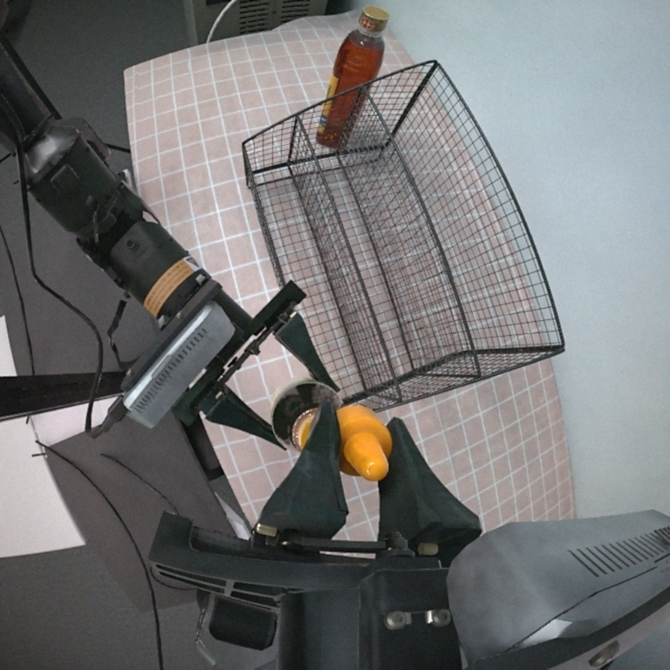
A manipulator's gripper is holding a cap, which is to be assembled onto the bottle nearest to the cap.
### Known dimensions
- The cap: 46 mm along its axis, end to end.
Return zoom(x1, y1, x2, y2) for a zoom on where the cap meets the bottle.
zoom(250, 350, 390, 490)
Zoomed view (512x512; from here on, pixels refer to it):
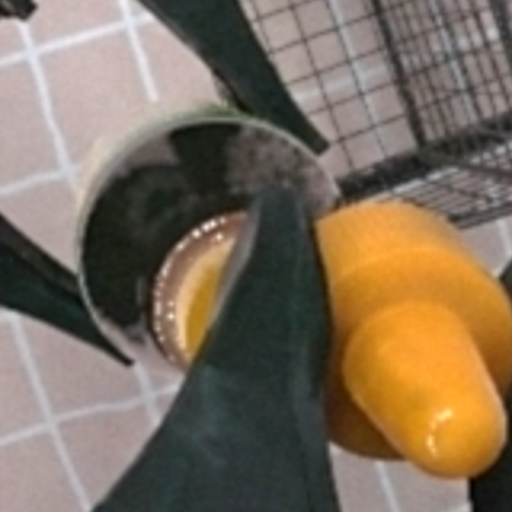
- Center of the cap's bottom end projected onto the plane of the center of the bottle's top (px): (356, 292)
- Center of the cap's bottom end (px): (376, 309)
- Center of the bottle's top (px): (270, 334)
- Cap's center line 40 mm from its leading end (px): (447, 425)
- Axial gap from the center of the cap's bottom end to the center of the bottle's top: 12.4 mm
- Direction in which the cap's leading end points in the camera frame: [-0.14, -0.04, 0.99]
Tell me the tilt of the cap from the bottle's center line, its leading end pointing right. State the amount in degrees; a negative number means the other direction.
3
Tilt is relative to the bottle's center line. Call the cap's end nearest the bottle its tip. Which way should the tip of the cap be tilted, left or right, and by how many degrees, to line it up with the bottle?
Left, 3 degrees
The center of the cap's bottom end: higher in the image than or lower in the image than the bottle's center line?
Higher
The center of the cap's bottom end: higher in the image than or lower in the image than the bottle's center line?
Higher
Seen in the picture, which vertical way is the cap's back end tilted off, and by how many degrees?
Down, 7°
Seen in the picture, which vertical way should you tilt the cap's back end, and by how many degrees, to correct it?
Up, 7°
